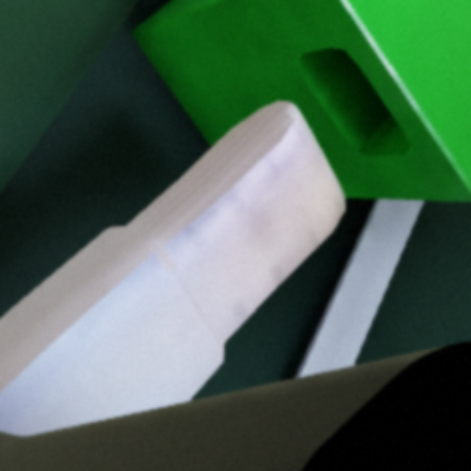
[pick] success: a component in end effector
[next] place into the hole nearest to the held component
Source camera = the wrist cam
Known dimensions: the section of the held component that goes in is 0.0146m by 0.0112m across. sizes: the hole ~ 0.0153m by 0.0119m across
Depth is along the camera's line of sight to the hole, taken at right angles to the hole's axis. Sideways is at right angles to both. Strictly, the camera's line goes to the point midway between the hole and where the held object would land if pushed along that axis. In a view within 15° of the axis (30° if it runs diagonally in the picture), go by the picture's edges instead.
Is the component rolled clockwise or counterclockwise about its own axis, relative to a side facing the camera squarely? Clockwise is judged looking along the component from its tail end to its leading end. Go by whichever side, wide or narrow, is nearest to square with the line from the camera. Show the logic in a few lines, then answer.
Across its leading end, its midline runs from (284, 100) to (337, 196)
Square to the camera, that would run from (270, 104) to (353, 195)
So it's rolled about 30° clockwise
Answer: clockwise
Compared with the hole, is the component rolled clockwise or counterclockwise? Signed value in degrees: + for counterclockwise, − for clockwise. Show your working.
Across its leading end, its midline runs from (284, 100) to (337, 196)
Matched to the hole, that would run from (278, 100) to (343, 197)
So it's rolled about 10° clockwise
Answer: -10
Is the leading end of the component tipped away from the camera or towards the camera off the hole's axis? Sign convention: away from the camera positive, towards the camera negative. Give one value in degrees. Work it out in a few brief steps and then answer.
Leading end at (311, 149)
30 mm back along its center line: (89, 364)
If it were straight, that would be at (97, 372)
The difference has a component of 1.0 px away from the camera
At about 1.68 px/mm, that's 1.0 / 1.68 = 0.6 mm
Its tail end leans asin(0.6 / 30) = 1° that way, so its leading end points towards the camera
Answer: -1
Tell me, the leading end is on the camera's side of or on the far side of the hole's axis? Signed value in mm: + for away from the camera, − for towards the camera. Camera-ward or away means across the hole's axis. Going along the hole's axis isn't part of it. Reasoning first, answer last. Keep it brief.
Leading end at (311, 149), hole at (351, 103)
Gap along the axis ≈ 8.7 mm
Pushed straight in, it lands at (359, 98)
Its miss has a component of 9.4 px towards the camera
Scale that way ≈ 4.27 px/mm
Offset = 9.4 / 4.27 = 2.2 mm
Answer: -2.2
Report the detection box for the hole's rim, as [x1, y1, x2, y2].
[288, 44, 419, 156]
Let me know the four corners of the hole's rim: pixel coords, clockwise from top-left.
(288, 56), (344, 44), (419, 154), (357, 156)
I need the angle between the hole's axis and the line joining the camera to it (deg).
61 degrees
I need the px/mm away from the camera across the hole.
4.2
